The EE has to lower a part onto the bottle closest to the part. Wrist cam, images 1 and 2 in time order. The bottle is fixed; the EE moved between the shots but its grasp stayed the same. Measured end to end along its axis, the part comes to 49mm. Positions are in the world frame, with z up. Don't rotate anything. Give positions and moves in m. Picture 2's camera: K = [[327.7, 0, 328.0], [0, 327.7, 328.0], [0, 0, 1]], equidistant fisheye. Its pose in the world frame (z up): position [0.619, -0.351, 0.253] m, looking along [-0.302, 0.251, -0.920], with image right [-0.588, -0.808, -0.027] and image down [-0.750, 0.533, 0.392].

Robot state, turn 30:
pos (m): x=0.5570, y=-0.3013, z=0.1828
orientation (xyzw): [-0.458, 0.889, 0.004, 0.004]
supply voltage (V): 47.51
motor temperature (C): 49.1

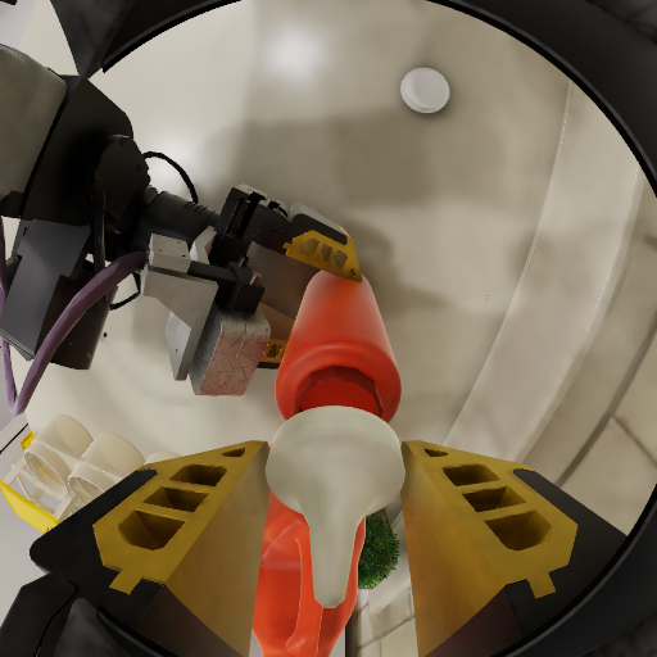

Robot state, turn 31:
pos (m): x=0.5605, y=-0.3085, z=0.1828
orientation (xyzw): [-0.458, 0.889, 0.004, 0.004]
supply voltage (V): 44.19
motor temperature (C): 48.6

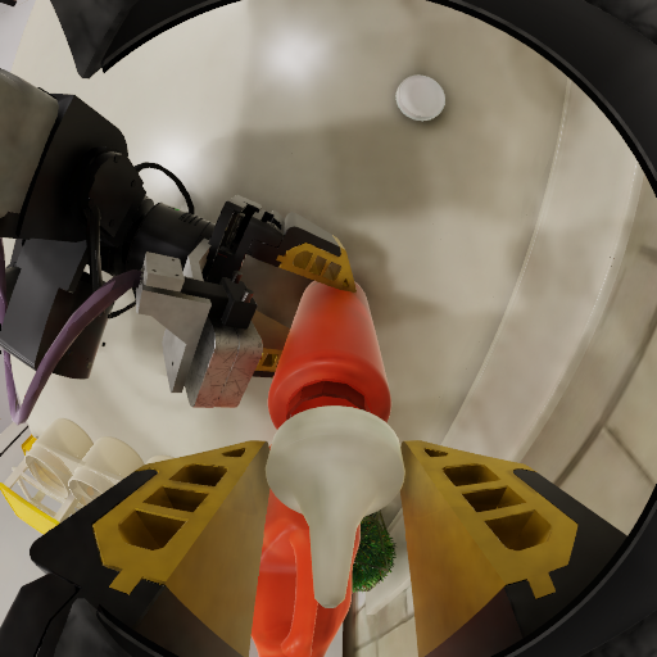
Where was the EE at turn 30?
x=0.5570, y=-0.3013, z=0.1828

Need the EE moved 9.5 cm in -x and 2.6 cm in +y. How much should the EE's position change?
x=-0.0950, y=0.0260, z=0.0000
